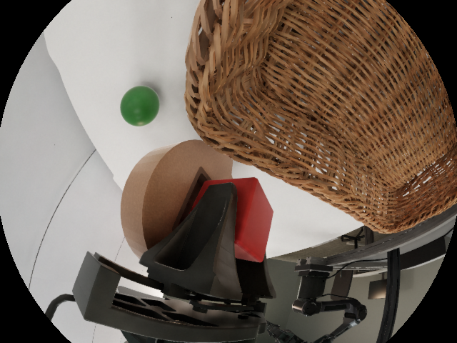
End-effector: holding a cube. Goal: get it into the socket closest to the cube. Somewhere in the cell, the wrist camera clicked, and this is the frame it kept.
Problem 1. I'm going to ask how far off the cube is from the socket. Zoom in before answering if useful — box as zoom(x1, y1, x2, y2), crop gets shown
zoom(160, 130, 310, 280)
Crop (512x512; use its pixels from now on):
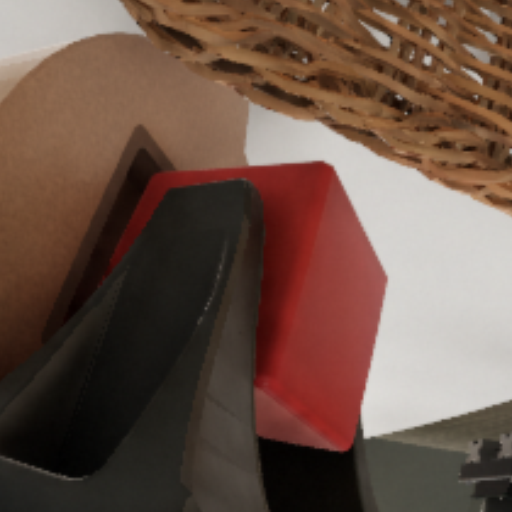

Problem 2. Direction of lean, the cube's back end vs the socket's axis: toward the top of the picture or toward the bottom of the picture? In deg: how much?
up, 1°

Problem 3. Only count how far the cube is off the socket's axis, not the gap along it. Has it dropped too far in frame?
Yes

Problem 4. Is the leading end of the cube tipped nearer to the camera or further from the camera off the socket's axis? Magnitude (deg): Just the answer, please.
further, 5°

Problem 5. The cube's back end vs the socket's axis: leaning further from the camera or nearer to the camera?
nearer

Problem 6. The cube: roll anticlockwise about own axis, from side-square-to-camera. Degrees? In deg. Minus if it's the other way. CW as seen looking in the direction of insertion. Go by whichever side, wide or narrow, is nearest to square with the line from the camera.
-25

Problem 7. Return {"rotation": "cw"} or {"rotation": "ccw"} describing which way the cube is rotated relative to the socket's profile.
{"rotation": "cw"}
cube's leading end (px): (166, 302)
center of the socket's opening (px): (156, 282)
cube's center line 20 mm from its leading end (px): (231, 308)
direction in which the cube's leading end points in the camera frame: [-0.84, 0.09, 0.53]
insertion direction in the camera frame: [-0.88, 0.05, 0.47]
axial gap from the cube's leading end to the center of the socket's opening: 3.9 mm
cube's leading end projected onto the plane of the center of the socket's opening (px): (154, 300)
